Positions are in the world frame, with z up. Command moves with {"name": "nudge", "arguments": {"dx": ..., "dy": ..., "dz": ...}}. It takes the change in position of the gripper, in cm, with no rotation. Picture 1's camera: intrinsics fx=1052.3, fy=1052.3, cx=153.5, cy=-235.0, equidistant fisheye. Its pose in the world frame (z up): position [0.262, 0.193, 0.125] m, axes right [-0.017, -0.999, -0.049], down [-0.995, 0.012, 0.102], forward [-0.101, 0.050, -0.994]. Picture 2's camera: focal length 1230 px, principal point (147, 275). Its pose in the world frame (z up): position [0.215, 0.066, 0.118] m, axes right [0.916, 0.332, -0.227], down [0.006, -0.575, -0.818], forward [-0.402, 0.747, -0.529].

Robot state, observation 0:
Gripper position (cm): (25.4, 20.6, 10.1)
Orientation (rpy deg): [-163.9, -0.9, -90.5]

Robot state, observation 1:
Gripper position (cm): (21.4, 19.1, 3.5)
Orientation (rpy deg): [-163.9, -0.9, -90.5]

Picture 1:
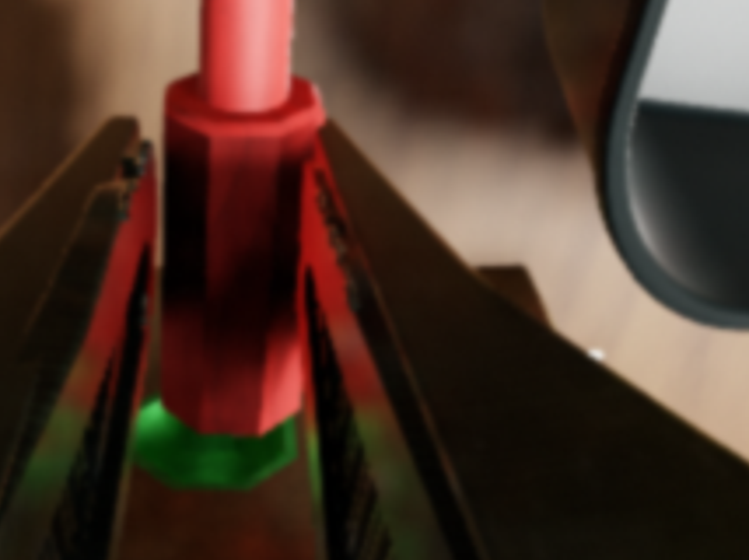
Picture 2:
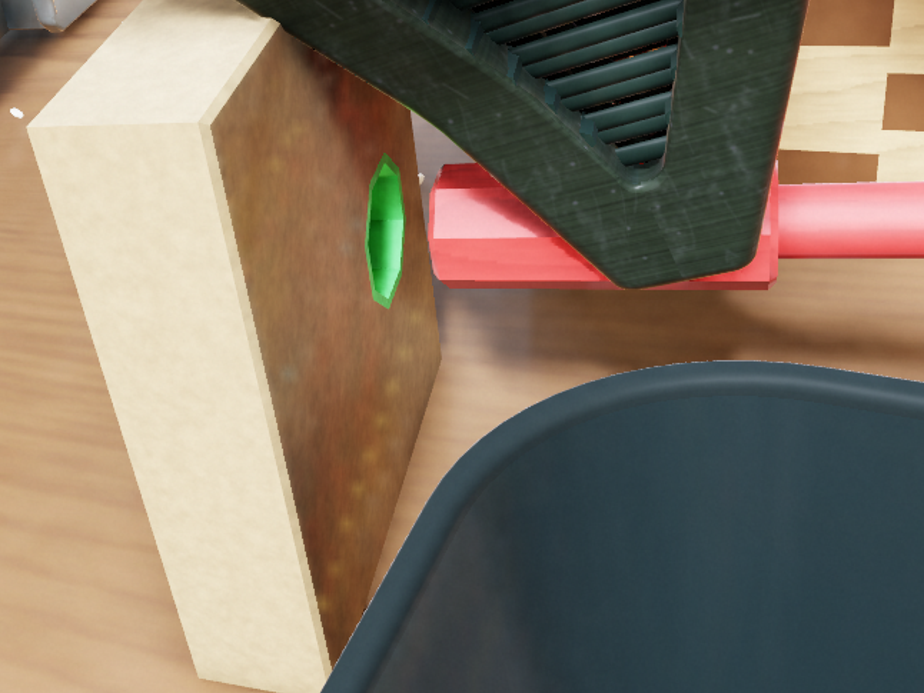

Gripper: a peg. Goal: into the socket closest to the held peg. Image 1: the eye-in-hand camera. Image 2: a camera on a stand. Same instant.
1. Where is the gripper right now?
(21.4, 19.1, 3.5)

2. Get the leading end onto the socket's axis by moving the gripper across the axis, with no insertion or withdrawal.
{"name": "nudge", "arguments": {"dx": 0.0, "dy": 0.2, "dz": -0.2}}
